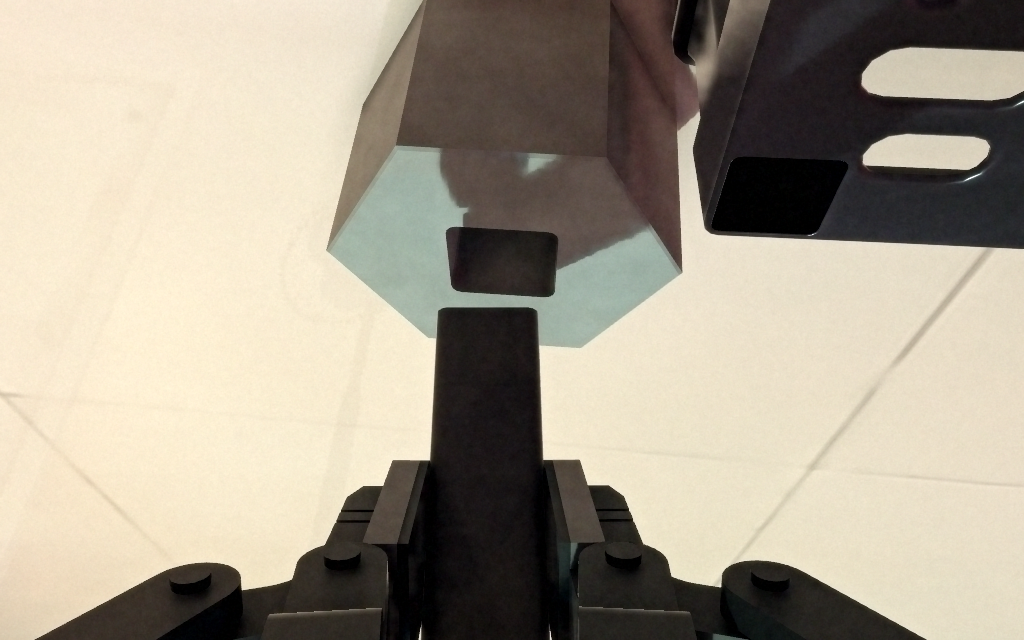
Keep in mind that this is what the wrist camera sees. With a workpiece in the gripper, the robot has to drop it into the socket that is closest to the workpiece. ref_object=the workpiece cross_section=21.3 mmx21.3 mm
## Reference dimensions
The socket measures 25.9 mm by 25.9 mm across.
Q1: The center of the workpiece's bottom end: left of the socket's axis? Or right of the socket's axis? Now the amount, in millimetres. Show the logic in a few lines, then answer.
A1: Leading end at [487, 335], socket at [502, 263]
Gap along the axis ≈ 23.1 mm
Pushed straight in, it lands at [497, 252]
Its miss has a component of 6.3 px left
Scale that way ≈ 4.23 px/mm
Offset = 6.3 / 4.23 = 1.5 mm
So: 1.5 mm left
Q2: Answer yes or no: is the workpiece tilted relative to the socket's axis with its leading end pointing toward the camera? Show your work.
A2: Leading end at [487, 335]
50 mm back along its center line: [486, 557]
If it were straight, that would be at [462, 561]
The difference has a component of 4.9 px toward the camera
At about 1.62 px/mm, that's 4.9 / 1.62 = 3.0 mm
Its back end leans asin(3.0 / 50) = 3° that way, so its leading end points away from the camera
So: no
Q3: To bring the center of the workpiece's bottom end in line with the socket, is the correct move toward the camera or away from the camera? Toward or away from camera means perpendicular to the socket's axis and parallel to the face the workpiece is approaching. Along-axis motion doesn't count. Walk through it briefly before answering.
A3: Leading end at [487, 335], socket at [502, 263]
Gap along the axis ≈ 23.1 mm
Pushed straight in, it lands at [497, 252]
Its miss has a component of 11.0 px toward the camera
Scale that way ≈ 2.55 px/mm
Offset = 11.0 / 2.55 = 4.3 mm
So: away
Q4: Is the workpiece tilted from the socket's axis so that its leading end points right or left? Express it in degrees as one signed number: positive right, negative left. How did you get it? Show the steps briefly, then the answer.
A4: Leading end at [487, 335]
50 mm back along its center line: [486, 557]
If it were straight, that would be at [462, 561]
The difference has a component of 23.1 px right
At about 5.39 px/mm, that's 23.1 / 5.39 = 4.3 mm
Its back end leans asin(4.3 / 50) = 5° that way, so its leading end points left
So: -5
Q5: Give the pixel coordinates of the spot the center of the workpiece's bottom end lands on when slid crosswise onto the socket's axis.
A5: [493, 346]
